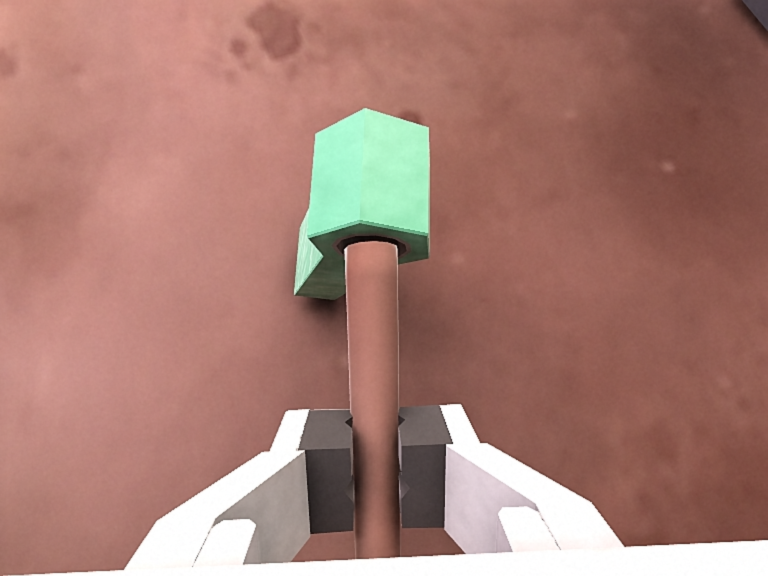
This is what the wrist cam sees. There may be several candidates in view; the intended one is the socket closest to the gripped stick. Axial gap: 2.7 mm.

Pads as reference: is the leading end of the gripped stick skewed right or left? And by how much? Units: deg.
0°
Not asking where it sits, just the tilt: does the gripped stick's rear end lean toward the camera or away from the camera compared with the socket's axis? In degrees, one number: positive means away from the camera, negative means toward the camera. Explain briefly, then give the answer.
Leading end at [371, 249]
50 mm back along its center line: [378, 489]
If it were straight, that would be at [361, 495]
The difference has a component of 4.6 px away from the camera
At about 1.32 px/mm, that's 4.6 / 1.32 = 3.5 mm
Its rear end leans asin(3.5 / 50) = 4° that way, so its leading end points toward the camera
=> 4
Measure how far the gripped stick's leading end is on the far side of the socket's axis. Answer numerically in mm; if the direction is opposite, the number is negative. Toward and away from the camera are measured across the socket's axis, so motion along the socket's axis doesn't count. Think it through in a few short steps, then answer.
Leading end at [371, 249], socket at [371, 249]
Gap along the axis ≈ 2.7 mm
Pushed straight in, it lands at [371, 237]
Its miss has a component of 11.3 px toward the camera
Scale that way ≈ 1.51 px/mm
Offset = 11.3 / 1.51 = 7.5 mm
=> -7.5
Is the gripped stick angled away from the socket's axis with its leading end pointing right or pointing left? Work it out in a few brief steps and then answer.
Leading end at [371, 249]
50 mm back along its center line: [378, 489]
If it were straight, that would be at [361, 495]
The difference has a component of 17.4 px right
At about 5.09 px/mm, that's 17.4 / 5.09 = 3.4 mm
Its rear end leans asin(3.4 / 50) = 4° that way, so its leading end points left
=> left
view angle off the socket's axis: 70°
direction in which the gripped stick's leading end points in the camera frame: [-0.03, -0.98, 0.17]
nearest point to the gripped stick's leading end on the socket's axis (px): [371, 259]
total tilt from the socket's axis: 6°
